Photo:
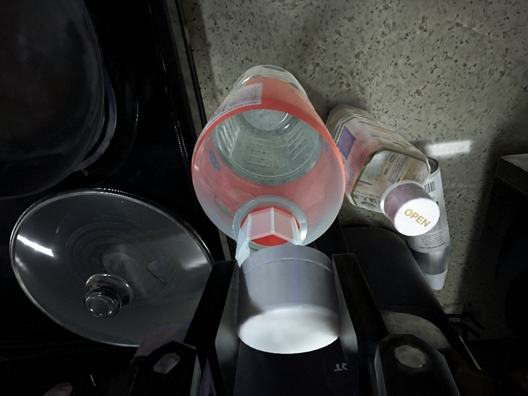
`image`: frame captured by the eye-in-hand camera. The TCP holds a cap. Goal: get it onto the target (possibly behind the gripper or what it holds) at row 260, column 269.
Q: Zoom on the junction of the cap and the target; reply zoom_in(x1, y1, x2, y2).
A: zoom_in(180, 180, 360, 360)
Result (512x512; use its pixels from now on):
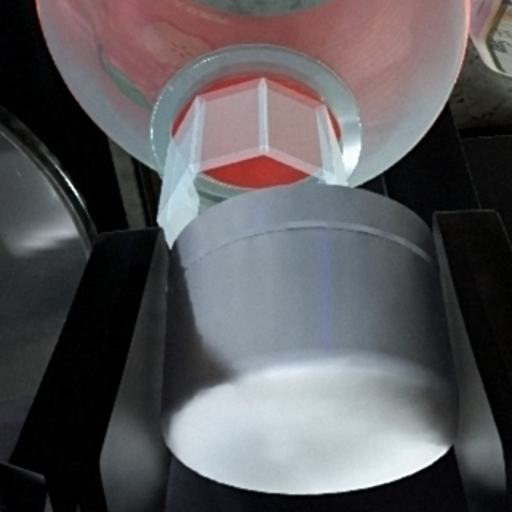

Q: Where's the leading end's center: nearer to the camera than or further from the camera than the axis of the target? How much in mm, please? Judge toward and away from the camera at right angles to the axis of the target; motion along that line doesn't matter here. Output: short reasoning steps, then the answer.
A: Leading end at (302,264), target at (256,227)
Gap along the axis ≈ 12.1 mm
Pushed straight on, it lands at (297,200)
Its miss has a component of 25.6 px nearer to the camera
Scale that way ≈ 6.17 px/mm
Offset = 25.6 / 6.17 = 4.1 mm
=> nearer, 4.1 mm

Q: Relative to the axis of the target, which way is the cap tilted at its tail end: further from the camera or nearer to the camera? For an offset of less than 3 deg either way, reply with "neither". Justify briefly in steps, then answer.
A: If it were straight, the cap would be seen about 41° from end-on
It's seen about 56° from end-on
Its tail end leans 56 - 41 = 15° further from the camera, so its leading end points nearer to the camera
=> further

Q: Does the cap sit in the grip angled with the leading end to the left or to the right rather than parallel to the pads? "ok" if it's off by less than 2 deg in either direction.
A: ok

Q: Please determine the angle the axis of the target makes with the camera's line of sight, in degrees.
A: 39 deg

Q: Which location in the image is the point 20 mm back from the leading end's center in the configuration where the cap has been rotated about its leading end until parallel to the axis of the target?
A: (312,406)
